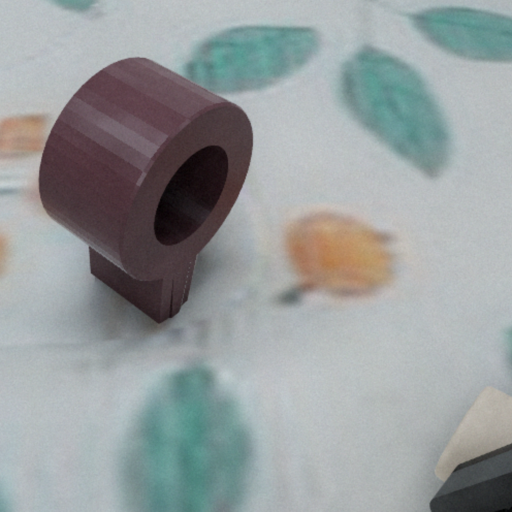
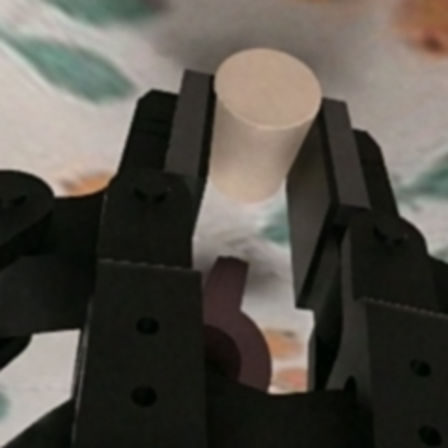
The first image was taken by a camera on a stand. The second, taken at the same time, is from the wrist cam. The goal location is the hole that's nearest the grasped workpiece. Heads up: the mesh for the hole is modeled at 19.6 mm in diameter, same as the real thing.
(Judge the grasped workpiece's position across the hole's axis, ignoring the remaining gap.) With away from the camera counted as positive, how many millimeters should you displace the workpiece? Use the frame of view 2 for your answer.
-13.6 mm
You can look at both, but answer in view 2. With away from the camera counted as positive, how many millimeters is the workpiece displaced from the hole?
13.6 mm
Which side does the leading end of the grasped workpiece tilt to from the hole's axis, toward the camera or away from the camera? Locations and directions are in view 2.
Away
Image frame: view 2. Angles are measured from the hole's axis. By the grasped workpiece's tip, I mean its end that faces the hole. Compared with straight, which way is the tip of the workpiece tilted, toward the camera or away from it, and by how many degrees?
Away from the camera, 3°
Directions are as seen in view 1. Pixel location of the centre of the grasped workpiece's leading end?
(460, 429)
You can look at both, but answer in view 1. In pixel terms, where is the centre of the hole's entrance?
(192, 196)
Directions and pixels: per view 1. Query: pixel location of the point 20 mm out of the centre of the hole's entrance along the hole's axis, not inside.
(286, 254)
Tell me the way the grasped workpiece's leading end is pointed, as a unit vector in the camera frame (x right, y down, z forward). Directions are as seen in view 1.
[-0.75, -0.45, 0.49]
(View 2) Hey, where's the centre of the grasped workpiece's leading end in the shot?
(245, 172)
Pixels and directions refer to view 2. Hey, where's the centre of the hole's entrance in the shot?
(200, 361)
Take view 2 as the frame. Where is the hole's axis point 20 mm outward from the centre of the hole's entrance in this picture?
(212, 318)
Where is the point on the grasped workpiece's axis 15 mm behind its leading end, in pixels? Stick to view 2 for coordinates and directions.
(258, 126)
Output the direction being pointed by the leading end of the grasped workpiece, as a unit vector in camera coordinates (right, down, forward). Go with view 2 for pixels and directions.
[-0.21, 0.71, 0.67]
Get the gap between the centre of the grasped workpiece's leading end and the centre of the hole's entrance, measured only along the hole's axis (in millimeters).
54.6 mm
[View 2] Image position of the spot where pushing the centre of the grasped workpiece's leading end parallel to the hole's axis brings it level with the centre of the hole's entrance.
(210, 310)
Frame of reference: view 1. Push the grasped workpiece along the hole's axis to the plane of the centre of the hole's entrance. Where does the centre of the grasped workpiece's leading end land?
(190, 249)
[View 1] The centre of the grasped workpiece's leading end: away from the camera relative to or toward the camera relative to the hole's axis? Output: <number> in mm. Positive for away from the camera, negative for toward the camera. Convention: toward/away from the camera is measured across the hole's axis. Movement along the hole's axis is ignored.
10.9
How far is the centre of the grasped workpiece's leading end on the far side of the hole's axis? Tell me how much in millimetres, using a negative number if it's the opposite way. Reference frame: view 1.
10.9
